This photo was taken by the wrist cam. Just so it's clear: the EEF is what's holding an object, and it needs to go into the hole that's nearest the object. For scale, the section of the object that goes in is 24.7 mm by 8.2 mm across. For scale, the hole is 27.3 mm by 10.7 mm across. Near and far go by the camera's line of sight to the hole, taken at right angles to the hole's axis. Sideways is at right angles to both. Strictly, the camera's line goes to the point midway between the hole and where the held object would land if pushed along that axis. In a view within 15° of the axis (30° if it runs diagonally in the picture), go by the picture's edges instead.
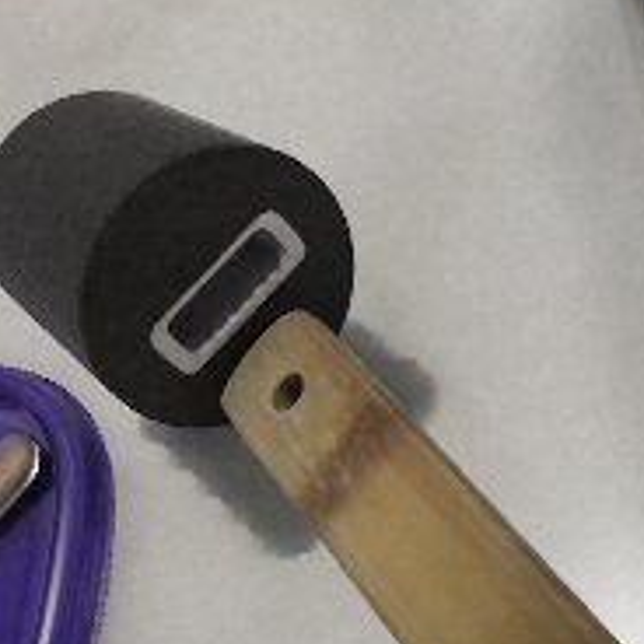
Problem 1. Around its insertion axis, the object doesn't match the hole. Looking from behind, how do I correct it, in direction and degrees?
Clockwise by 10.3°
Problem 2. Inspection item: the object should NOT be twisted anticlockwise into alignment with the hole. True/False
True
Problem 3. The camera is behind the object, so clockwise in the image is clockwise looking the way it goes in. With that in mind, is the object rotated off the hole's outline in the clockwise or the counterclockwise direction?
It's rotated off in the counterclockwise direction.
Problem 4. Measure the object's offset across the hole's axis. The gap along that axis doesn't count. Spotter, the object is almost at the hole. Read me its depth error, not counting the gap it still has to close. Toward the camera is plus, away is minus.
-11.9 mm
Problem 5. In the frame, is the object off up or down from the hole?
down
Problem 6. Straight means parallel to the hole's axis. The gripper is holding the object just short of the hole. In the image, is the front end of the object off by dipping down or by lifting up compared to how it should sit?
up
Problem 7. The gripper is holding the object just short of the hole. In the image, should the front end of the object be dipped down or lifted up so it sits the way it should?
down
